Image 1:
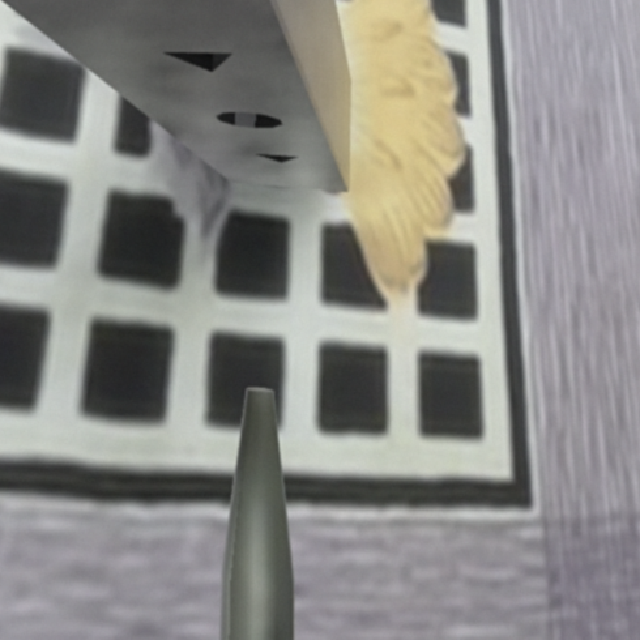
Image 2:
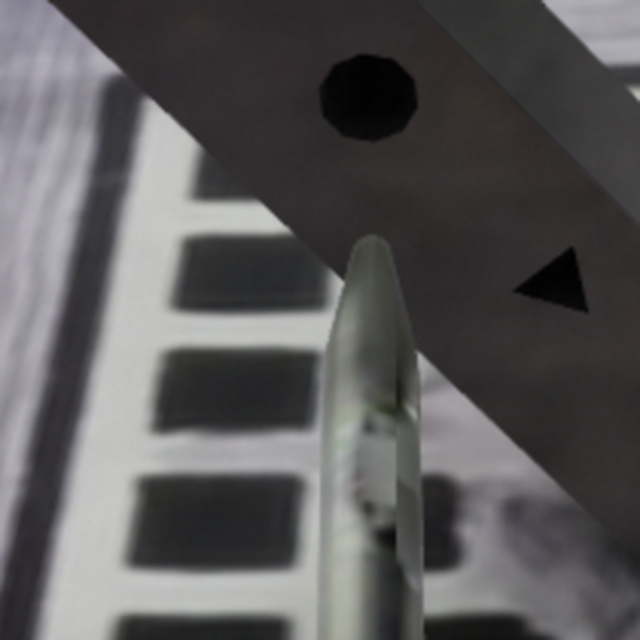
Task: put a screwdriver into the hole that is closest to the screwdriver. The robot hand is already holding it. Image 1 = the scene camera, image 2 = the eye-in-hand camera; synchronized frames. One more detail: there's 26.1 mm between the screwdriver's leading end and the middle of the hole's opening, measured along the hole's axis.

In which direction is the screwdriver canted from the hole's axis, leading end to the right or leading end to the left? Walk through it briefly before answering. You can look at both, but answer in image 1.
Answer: Leading end at x=260, y=389
10 mm back along its center line: x=257, y=513
If it were straight, that would be at x=253, y=513
The difference has a component of 4.0 px to the right
At about 11.53 px/mm, that's 4.0 / 11.53 = 0.3 mm
Its rear end leans asin(0.3 / 10) = 2° that way, so its leading end points to the left
Answer: left
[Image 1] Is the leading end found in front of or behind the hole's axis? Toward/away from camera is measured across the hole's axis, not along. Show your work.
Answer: Image 1: leading end at x=260, y=389, hole at x=248, y=120
Image 2: leading end at x=372, y=250, hole at x=368, y=98
Let g be the gap along the axis, d the offset away from image 1's camera, and s the offset to the right in image 1
s ≈ 2.8 mm
In image 1 it looks 25.2 mm out along the axis: 0.97 g + 0.23 d = 25.2
In image 2 it looks 1.4 mm across the axis (right is positive): 0.62 d + 0.79 s = 1.4
Solving: g = 26.3 mm, d = -1.3 mm
Answer: in front
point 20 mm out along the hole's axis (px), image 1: x=235, y=314
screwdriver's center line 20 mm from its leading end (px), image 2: x=366, y=411
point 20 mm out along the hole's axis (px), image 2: x=352, y=236
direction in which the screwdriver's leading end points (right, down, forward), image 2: [0.08, -0.60, 0.79]
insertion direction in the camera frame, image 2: [0.12, -0.61, 0.79]
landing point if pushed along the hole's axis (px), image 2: x=391, y=67
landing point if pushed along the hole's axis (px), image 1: x=275, y=120
